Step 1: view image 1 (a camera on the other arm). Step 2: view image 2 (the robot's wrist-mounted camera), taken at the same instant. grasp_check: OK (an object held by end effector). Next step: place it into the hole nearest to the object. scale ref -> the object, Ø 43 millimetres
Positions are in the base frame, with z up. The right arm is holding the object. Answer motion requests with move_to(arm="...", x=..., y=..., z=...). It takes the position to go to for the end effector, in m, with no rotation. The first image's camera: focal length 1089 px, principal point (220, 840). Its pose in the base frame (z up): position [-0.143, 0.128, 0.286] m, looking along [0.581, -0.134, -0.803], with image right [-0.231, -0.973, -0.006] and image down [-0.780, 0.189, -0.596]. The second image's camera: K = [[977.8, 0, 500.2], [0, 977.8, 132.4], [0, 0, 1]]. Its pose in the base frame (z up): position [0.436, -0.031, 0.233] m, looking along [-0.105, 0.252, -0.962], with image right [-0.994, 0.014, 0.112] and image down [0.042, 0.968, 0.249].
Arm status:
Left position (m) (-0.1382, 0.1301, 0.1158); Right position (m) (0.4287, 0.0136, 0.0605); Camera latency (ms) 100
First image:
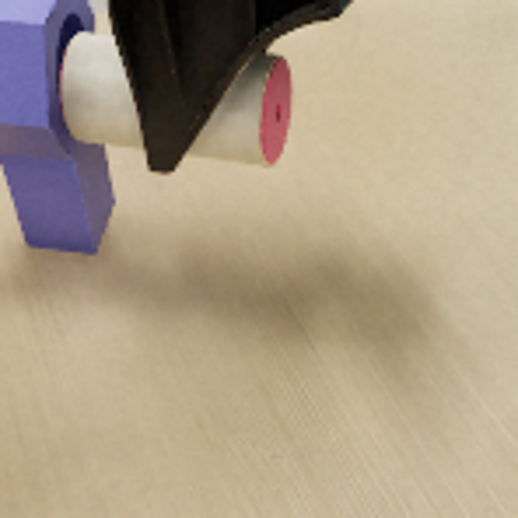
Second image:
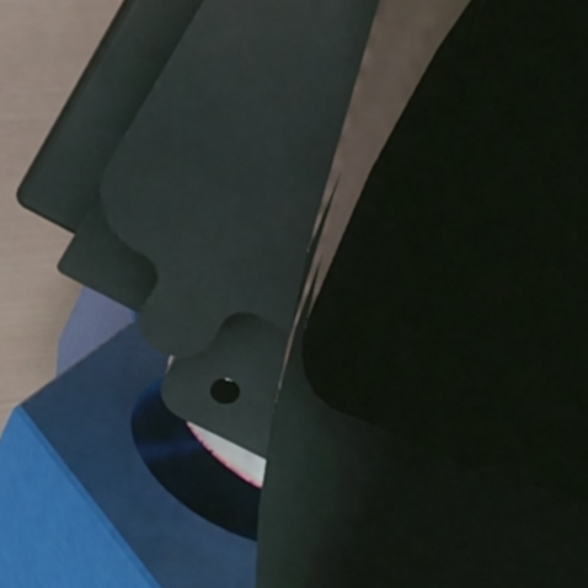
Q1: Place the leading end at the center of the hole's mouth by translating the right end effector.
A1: move_to(arm="right", x=0.4309, y=0.0154, z=0.0672)
